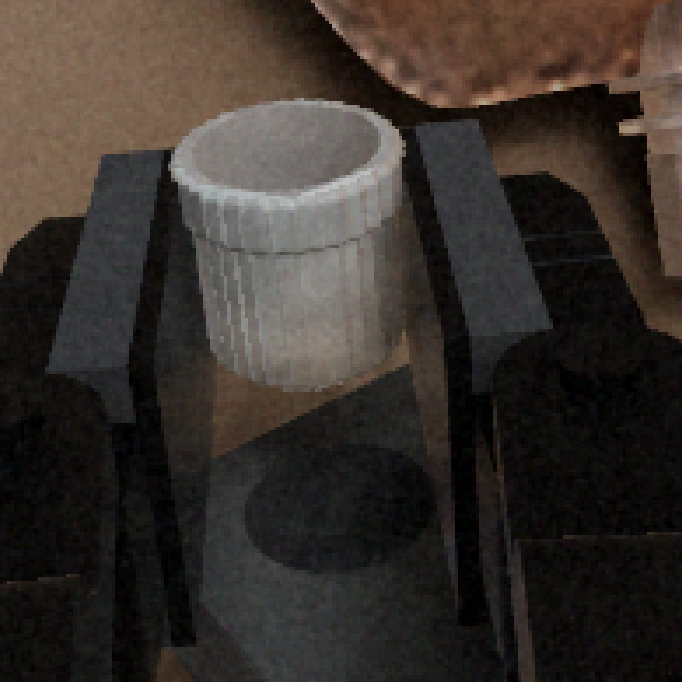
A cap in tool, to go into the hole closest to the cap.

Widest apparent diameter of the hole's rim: 193 px
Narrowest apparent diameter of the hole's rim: 125 px
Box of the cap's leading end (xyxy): [211, 290, 405, 399]
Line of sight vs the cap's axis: 57°
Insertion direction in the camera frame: [0.17, 0.85, 0.50]

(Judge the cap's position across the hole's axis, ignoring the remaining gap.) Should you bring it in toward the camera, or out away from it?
Out away from it
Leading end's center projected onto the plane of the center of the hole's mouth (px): [340, 517]
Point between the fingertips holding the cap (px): [302, 281]
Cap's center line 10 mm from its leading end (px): [296, 235]
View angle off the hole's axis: 51°
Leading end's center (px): [307, 342]
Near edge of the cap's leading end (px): [317, 397]
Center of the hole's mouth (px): [338, 505]
